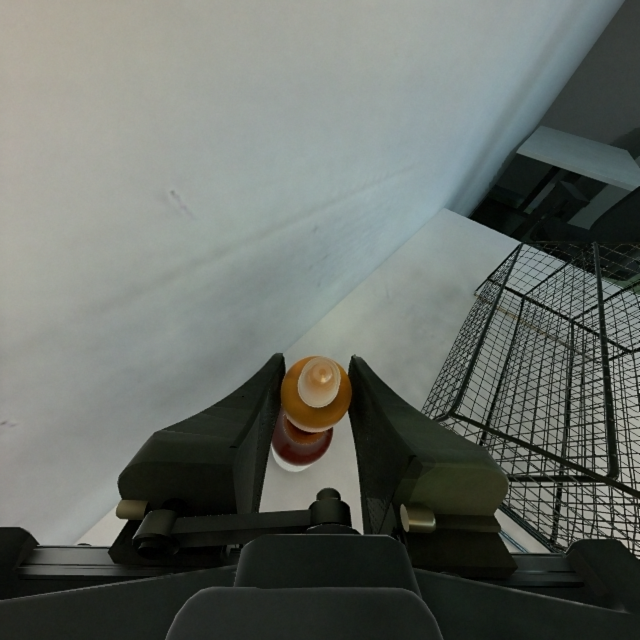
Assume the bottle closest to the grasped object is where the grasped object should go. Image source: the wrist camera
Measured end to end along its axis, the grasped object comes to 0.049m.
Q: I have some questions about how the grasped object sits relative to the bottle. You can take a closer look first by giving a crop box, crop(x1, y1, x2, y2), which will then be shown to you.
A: crop(250, 310, 400, 460)
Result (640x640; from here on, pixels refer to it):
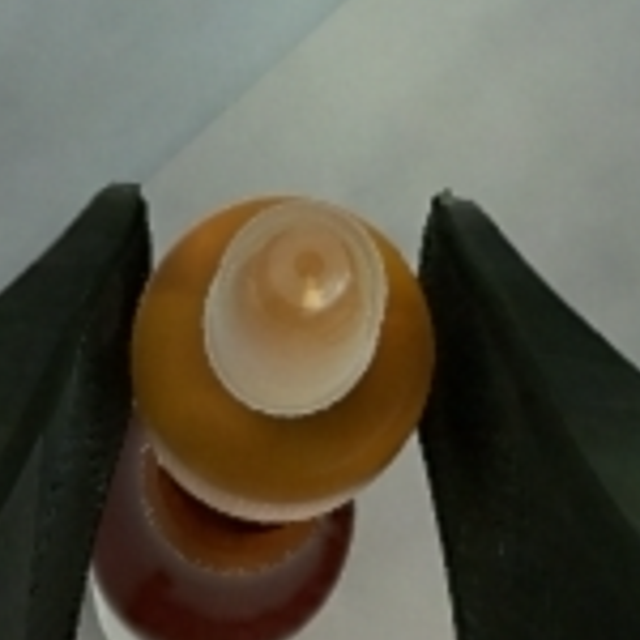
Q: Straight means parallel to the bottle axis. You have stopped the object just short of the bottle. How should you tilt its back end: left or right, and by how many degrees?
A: Right, 4°
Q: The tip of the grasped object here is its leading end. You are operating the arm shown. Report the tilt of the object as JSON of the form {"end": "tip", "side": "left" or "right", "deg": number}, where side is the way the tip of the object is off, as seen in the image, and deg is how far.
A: {"end": "tip", "side": "right", "deg": 4}
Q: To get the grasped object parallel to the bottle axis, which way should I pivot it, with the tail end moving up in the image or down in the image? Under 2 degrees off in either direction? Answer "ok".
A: Up
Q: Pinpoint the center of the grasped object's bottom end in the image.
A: [276, 364]
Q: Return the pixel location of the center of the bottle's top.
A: [249, 438]
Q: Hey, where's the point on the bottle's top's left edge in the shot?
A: [162, 435]
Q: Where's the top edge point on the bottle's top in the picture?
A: [252, 352]
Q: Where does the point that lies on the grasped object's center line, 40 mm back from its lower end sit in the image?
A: [296, 271]
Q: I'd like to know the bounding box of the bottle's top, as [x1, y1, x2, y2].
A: [163, 353, 333, 533]
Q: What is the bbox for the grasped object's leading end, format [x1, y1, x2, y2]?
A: [134, 227, 416, 522]
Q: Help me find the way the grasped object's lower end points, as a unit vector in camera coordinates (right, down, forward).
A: [-0.06, 0.48, 0.87]
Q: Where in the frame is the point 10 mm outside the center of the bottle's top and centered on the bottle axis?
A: [256, 419]
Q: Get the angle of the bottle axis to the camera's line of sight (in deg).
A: 15 degrees
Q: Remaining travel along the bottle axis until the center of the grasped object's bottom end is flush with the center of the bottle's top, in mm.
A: Unclear when looking along the axis: about 29 to 45 mm. A side view would help.
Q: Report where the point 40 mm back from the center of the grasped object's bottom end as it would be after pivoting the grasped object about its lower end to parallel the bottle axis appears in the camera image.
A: [333, 206]
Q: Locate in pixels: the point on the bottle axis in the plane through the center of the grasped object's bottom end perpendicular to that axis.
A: [276, 365]
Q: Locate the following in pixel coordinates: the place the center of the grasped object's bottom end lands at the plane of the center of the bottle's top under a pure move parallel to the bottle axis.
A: [249, 438]
